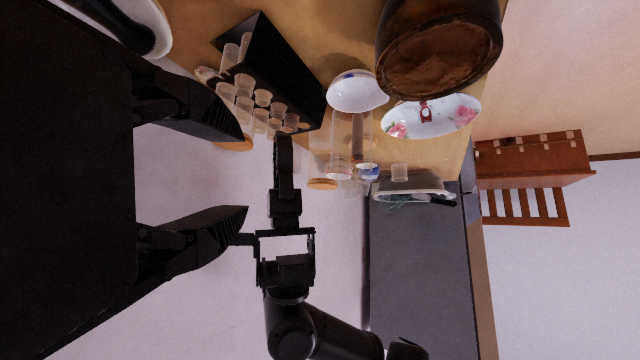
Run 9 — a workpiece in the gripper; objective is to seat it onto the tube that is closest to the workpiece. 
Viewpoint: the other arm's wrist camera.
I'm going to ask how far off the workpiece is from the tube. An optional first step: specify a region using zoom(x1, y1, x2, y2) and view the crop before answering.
zoom(240, 80, 340, 180)
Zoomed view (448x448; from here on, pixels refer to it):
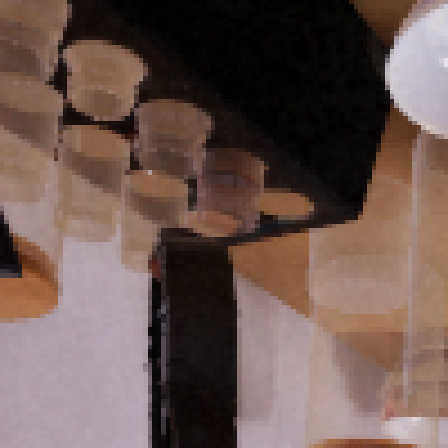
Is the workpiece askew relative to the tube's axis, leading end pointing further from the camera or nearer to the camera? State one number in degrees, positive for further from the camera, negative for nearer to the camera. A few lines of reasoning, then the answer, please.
If it were straight, the workpiece would be seen about 66° from end-on
It's seen about 64° from end-on
Its back end leans 66 - 64 = 2° nearer to the camera, so its leading end points further from the camera
Final answer: +2
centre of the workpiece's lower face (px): (190,247)
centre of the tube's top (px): (226,223)
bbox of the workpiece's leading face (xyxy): [155, 226, 225, 266]
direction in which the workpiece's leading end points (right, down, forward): [0.24, -0.92, 0.30]
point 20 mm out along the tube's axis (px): (222,265)
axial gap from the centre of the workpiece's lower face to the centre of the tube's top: 13.6 mm
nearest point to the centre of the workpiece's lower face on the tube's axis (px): (223,251)
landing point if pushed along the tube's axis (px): (193,218)
